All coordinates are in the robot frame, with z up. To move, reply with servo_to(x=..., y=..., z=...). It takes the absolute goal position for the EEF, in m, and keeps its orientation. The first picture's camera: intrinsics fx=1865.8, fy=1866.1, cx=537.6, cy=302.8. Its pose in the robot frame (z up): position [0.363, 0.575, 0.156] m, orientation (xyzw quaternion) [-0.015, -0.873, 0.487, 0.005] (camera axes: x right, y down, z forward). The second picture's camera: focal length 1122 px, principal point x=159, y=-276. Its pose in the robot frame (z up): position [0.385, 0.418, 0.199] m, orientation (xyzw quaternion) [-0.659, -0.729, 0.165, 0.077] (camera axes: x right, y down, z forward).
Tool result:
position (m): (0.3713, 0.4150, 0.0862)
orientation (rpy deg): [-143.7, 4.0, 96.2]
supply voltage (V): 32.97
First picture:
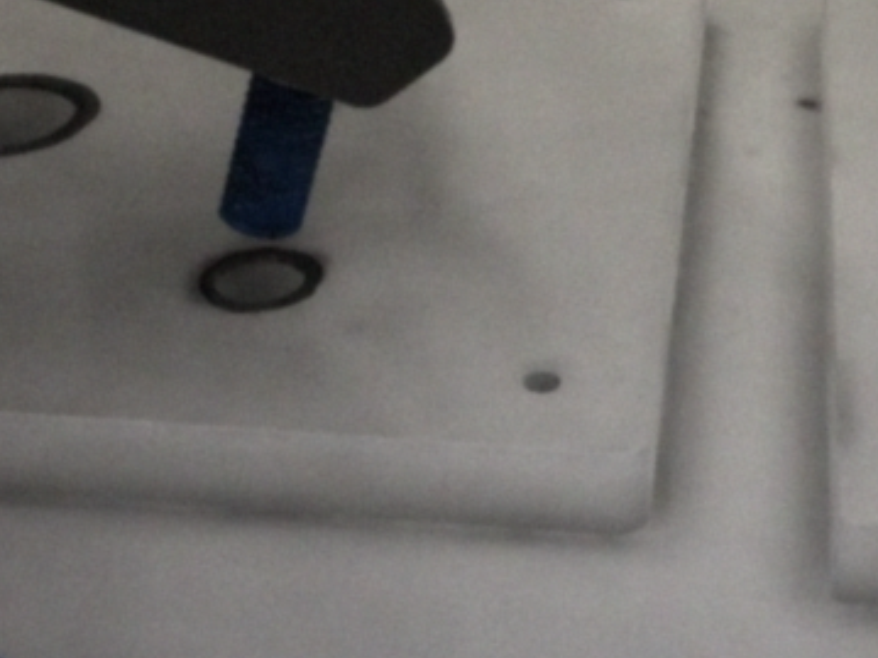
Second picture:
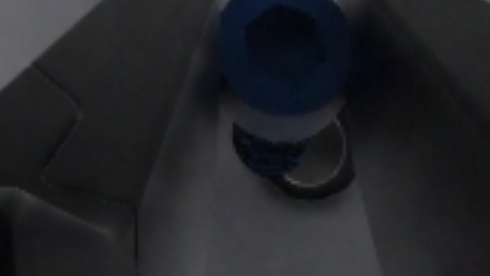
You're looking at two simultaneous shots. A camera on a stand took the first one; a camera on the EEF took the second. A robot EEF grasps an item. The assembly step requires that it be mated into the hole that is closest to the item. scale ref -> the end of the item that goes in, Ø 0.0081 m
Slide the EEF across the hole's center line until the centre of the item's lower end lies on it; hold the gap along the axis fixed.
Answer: servo_to(x=0.3714, y=0.4192, z=0.0862)
